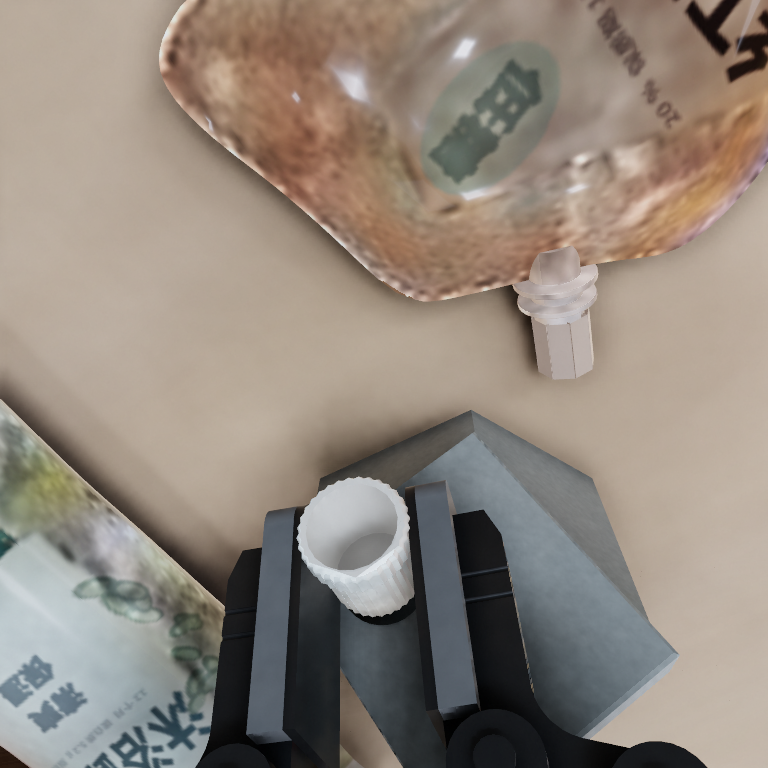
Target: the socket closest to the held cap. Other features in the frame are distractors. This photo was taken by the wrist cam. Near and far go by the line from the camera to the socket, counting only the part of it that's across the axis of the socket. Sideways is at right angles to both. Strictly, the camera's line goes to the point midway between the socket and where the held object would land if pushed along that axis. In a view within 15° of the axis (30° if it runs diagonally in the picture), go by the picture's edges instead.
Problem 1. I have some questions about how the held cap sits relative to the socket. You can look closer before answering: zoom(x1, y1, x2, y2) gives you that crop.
zoom(260, 470, 500, 710)
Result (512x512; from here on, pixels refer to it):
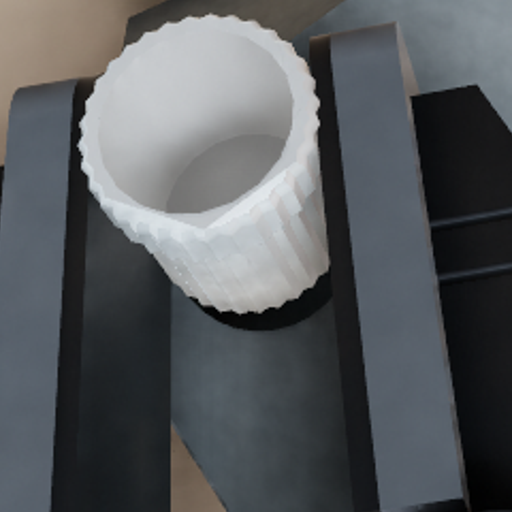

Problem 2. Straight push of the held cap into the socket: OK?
No. Swing the held cap's back end 7 deg nearer to the camera, pivoting on its leading end. Shift the held cap 4.6 mm further from the camera. Then guide it straight in.
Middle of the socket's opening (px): [262, 233]
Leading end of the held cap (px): [253, 221]
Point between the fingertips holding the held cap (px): [237, 191]
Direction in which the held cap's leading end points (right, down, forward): [0.22, 0.60, 0.77]
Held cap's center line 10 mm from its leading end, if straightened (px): [228, 179]
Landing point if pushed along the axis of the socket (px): [286, 276]
